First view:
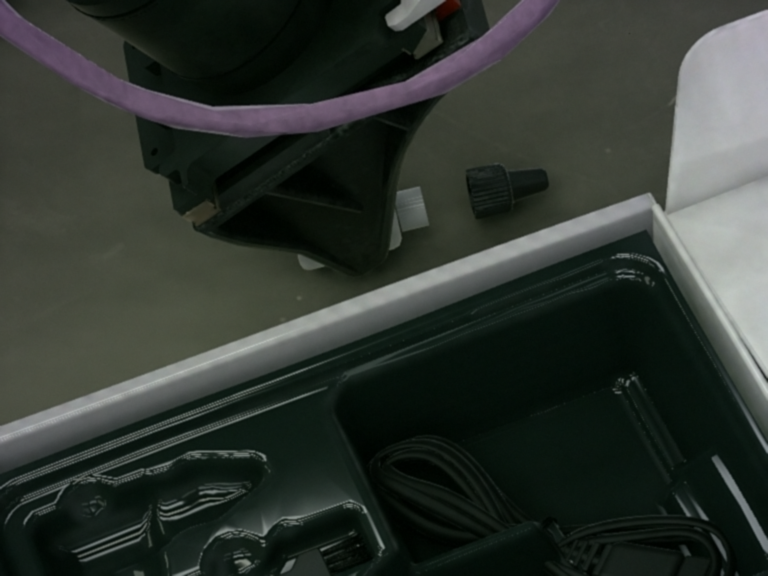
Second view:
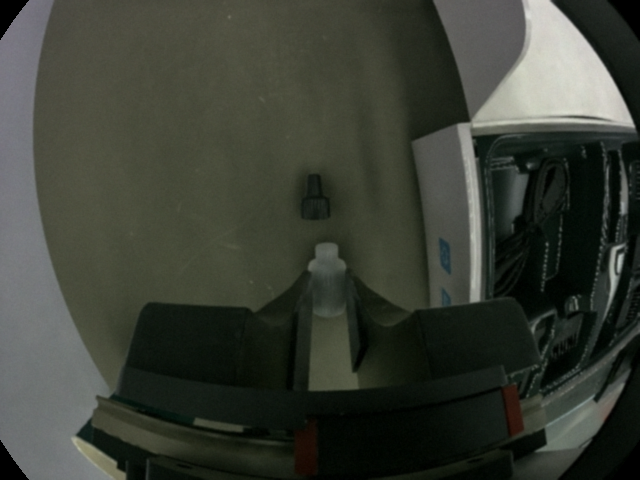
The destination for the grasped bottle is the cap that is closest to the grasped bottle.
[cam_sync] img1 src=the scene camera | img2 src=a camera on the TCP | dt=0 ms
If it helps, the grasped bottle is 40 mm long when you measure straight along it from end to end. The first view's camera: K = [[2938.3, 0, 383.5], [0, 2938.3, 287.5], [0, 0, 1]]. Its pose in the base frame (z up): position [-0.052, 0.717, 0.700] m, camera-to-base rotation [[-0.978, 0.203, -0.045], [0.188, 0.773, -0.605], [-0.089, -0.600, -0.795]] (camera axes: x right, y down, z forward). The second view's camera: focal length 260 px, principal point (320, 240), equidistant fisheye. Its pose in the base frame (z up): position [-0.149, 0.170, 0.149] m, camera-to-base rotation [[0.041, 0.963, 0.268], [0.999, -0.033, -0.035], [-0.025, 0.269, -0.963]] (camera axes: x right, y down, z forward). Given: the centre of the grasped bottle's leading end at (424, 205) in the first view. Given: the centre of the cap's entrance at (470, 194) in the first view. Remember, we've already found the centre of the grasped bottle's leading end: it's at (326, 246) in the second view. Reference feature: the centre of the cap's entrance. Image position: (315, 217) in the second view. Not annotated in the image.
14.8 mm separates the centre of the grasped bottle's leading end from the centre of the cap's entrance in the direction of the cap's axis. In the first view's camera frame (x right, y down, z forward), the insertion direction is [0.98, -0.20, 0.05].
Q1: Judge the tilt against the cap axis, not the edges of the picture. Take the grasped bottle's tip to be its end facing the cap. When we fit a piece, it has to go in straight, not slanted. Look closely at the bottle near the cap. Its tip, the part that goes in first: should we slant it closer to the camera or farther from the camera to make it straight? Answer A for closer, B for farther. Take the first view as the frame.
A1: B

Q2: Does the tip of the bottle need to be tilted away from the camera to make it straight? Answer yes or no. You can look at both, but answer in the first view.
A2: yes

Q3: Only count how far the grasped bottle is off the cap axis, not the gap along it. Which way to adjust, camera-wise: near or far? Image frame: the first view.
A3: Far.

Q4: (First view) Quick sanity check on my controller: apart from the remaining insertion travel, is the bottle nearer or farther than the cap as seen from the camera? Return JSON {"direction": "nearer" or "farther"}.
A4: {"direction": "nearer"}

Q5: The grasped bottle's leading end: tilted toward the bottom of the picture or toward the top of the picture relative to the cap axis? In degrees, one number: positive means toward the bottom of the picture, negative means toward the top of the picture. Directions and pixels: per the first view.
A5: -2

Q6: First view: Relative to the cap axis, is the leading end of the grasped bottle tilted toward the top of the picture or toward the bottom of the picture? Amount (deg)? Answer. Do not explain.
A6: 2° up

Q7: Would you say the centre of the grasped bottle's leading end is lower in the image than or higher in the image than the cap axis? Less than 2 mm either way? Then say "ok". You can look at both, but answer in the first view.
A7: ok

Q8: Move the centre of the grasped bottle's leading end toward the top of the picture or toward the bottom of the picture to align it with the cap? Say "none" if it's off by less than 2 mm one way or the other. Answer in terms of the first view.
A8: none
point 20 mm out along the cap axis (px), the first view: (405, 207)
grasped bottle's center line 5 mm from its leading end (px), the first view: (408, 209)
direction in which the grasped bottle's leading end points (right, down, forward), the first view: [0.97, -0.24, -0.02]
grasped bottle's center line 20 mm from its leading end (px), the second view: (327, 279)
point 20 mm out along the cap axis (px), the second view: (317, 252)
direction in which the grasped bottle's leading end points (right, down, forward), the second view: [-0.03, -0.94, -0.33]
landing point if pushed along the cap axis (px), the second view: (325, 219)
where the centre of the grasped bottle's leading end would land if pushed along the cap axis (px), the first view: (472, 195)
